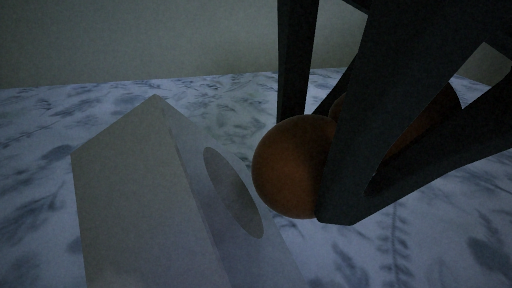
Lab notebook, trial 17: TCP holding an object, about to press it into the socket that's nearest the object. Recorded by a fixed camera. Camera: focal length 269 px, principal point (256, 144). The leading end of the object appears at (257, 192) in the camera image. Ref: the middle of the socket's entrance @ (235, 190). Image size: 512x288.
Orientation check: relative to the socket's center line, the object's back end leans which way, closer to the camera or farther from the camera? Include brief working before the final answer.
If it were straight, the object would be seen about 79° from end-on
It's seen about 81° from end-on
Its back end leans 81 - 79 = 2° farther from the camera, so its leading end points closer to the camera
Answer: Farther
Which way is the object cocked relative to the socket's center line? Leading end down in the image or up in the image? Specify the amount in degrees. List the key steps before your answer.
Leading end at (257, 192)
20 mm back along its center line: (306, 165)
If it were straight, that would be at (305, 163)
The difference has a component of 2.7 px down in the image
At about 2.87 px/mm, that's 2.7 / 2.87 = 0.9 mm
Its back end leans asin(0.9 / 20) = 3° that way, so its leading end points up in the image
Answer: Up, 3°
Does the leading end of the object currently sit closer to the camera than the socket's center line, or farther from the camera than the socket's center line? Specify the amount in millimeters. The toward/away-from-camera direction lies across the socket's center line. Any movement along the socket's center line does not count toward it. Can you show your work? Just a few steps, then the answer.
Leading end at (257, 192), socket at (235, 190)
Gap along the axis ≈ 5.6 mm
Pushed straight in, it lands at (244, 201)
Its miss has a component of 2.8 px farther from the camera
Scale that way ≈ 0.72 px/mm
Offset = 2.8 / 0.72 = 3.9 mm
Answer: Farther, 3.9 mm
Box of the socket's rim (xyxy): [203, 146, 263, 238]
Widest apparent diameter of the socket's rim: 106 px
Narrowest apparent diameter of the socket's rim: 28 px
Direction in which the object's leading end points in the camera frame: [-0.86, 0.50, 0.08]
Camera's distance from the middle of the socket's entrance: 9.6 cm
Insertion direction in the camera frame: [-0.83, 0.54, 0.11]
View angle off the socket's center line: 75°
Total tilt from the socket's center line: 3°
